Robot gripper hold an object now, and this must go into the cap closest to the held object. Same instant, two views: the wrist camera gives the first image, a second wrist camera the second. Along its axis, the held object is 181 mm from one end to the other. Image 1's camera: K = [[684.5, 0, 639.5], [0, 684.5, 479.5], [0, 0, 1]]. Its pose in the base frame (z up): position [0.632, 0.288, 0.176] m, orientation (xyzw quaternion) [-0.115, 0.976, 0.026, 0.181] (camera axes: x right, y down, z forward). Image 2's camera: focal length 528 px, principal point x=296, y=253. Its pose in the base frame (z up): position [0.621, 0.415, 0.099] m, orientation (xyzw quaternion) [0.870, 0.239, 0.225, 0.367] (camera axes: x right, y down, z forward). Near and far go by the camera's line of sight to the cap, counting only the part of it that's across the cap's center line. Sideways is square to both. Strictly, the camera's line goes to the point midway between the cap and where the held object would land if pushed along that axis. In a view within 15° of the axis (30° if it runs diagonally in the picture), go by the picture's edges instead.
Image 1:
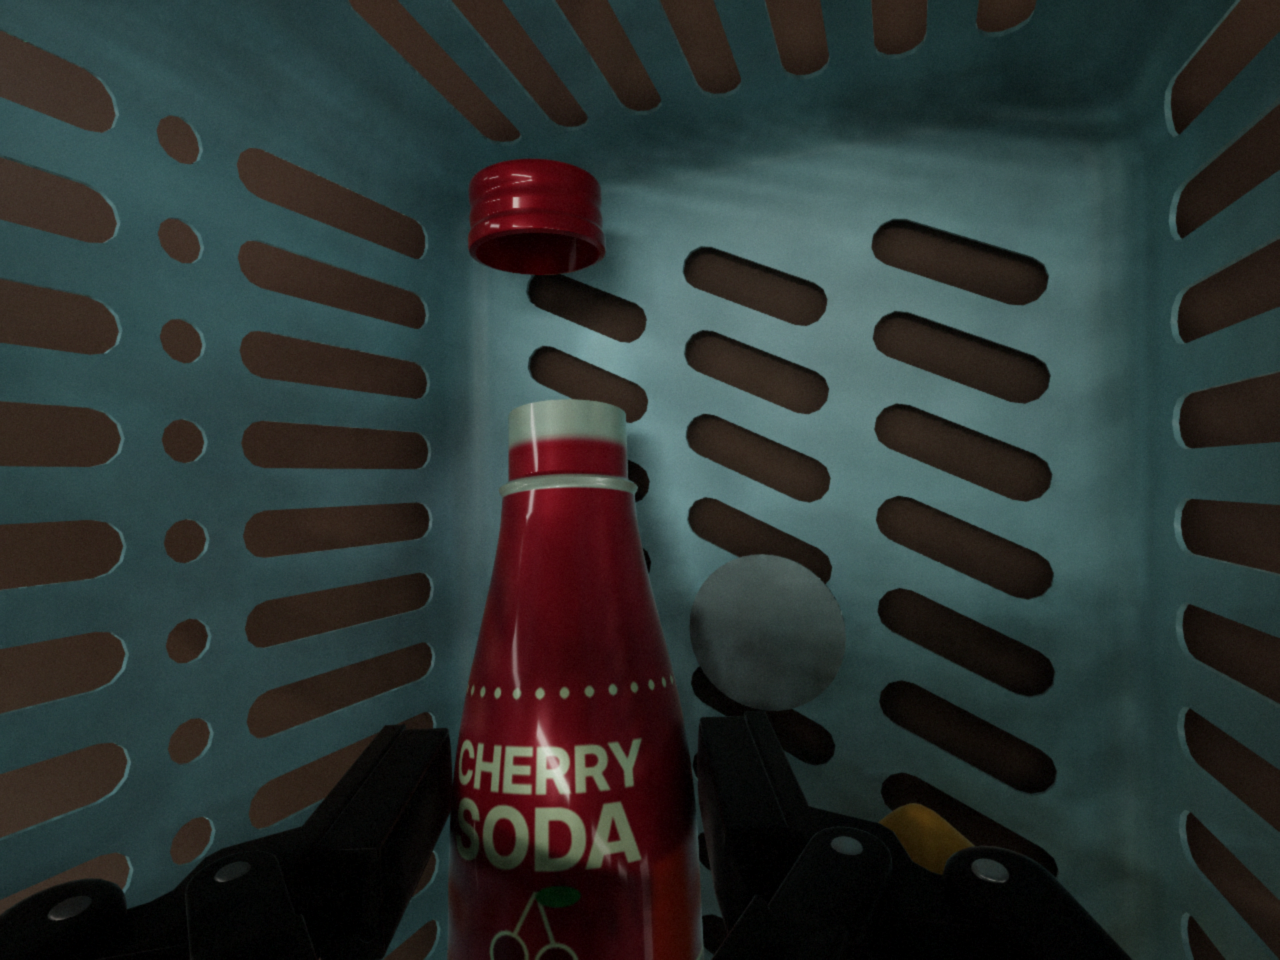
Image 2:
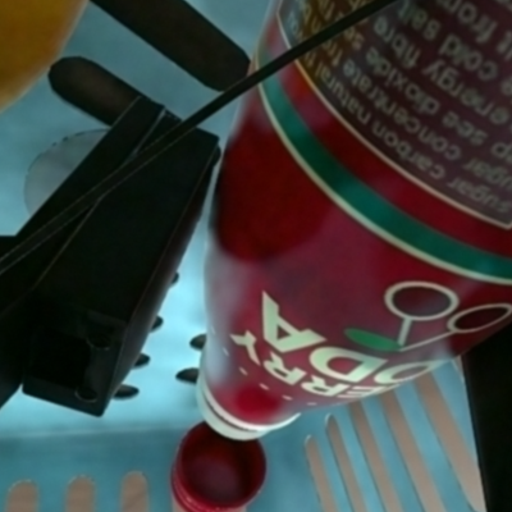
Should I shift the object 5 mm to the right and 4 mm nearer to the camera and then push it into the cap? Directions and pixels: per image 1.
No. That move goes the wrong way. Tilt the object's back end 10° further from the camera, pivoting on its leading end. Shift the object 5 mm to the left and 4 mm nearer to the camera. Then push it straight in.
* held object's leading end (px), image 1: x=567, y=416
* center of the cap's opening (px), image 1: x=538, y=255
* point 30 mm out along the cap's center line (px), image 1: x=543, y=380
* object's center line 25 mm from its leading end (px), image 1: x=569, y=517
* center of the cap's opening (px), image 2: x=223, y=460
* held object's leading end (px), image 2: x=242, y=391
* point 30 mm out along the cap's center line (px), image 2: x=247, y=422
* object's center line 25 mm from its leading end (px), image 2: x=264, y=361
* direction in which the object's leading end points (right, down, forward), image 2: [-0.32, 0.53, 0.78]
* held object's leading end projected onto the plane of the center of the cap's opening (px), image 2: x=212, y=444
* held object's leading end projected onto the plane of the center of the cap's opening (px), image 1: x=561, y=260
